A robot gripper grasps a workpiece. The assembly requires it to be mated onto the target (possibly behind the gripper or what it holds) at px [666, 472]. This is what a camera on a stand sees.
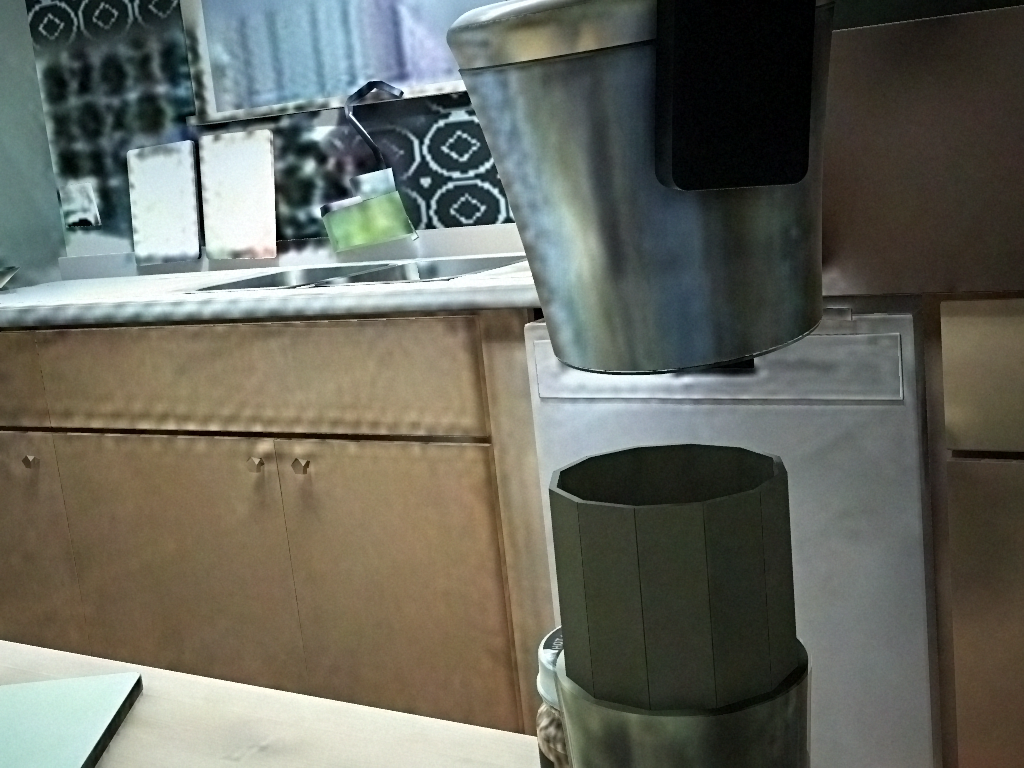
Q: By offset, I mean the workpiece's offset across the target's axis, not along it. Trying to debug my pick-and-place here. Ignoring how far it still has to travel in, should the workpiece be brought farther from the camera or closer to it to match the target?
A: Closer
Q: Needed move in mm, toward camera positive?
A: 6 mm
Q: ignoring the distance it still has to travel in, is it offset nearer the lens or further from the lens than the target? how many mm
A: further from the lens, 6 mm
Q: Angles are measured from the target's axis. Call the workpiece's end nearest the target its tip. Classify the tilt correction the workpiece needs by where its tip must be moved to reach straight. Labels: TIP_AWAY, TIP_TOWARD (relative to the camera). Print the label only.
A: TIP_TOWARD
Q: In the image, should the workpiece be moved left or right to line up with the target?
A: Left
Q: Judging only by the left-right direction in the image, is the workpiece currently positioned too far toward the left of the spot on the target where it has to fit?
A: No
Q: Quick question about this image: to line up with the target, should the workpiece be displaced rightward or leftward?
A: It should be displaced leftward.
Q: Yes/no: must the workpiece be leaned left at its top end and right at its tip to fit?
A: no
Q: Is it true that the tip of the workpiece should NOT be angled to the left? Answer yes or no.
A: no
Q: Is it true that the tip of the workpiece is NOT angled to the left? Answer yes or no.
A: yes
